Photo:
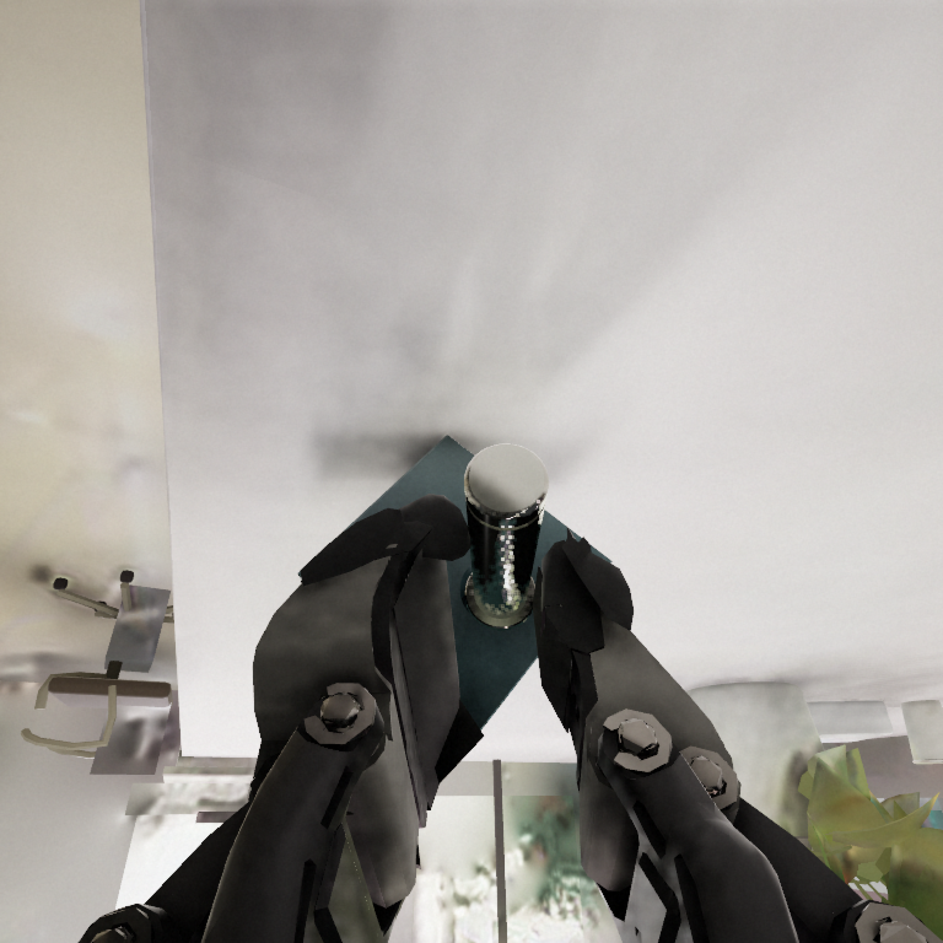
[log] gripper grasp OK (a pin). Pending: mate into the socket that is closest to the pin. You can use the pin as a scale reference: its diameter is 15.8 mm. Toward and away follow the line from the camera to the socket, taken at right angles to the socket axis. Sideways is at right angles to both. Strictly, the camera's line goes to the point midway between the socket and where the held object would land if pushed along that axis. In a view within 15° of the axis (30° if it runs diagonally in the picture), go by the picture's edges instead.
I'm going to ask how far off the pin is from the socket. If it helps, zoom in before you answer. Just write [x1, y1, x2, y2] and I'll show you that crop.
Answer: [410, 380, 740, 710]
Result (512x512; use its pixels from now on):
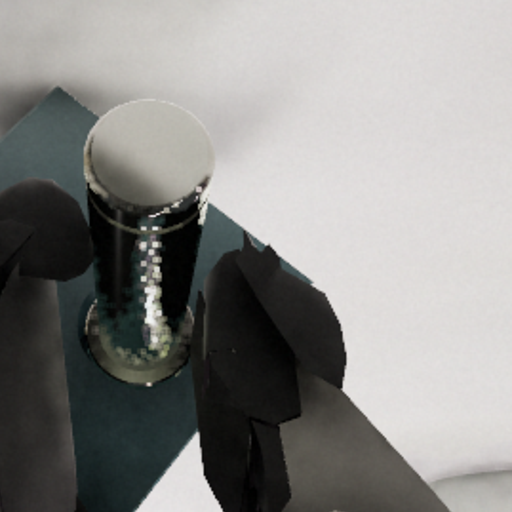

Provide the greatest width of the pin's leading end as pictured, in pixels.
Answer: 109 px

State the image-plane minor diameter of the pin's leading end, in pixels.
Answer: 105 px

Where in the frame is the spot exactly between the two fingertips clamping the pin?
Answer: (138, 295)

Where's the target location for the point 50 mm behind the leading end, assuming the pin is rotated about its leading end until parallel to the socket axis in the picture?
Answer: (197, 181)

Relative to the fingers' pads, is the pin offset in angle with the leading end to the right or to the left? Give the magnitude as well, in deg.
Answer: Left, 2.0°

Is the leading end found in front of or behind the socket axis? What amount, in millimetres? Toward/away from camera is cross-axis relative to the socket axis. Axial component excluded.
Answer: In front, 6.7 mm

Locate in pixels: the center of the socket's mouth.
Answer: (131, 326)

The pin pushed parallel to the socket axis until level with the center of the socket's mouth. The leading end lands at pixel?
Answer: (128, 367)

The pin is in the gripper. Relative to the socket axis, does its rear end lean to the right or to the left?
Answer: Left

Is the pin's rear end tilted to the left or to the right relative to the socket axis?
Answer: Left

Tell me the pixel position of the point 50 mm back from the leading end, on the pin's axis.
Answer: (147, 191)

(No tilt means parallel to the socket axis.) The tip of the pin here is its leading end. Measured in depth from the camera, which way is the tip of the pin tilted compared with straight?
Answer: Away from the camera

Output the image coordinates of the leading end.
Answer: (140, 335)

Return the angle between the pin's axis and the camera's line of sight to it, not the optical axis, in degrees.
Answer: 16.0°

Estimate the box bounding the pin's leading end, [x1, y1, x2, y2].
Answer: [85, 283, 194, 390]

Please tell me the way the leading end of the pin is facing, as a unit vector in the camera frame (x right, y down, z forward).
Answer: [0.03, 0.47, 0.88]
